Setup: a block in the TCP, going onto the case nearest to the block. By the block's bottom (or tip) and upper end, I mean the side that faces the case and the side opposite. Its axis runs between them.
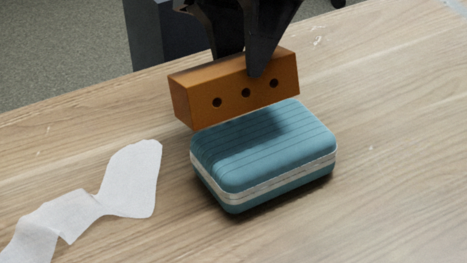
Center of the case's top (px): (263, 135)
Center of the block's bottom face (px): (238, 105)
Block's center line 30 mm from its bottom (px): (233, 73)
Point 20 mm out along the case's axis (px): (262, 117)
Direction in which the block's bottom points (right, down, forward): [0.14, 0.90, 0.40]
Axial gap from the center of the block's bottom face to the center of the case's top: 28.6 mm
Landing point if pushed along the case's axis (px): (239, 130)
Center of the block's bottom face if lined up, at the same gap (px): (262, 109)

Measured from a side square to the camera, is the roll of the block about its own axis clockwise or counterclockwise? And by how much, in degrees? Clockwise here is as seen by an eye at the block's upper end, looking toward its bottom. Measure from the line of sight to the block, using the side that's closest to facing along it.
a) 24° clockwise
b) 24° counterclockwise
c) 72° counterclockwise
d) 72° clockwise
b

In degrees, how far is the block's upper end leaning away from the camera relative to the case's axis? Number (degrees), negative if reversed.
+14

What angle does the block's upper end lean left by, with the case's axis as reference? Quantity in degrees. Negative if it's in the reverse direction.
+6

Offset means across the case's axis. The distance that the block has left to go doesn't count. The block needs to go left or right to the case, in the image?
Right

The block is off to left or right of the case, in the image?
Left

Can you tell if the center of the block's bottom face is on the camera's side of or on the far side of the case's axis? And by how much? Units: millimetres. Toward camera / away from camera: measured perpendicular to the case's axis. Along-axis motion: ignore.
Far side, 7.3 mm

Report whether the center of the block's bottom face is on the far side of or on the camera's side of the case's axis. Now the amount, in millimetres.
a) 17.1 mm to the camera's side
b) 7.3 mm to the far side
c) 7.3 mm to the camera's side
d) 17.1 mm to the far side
b
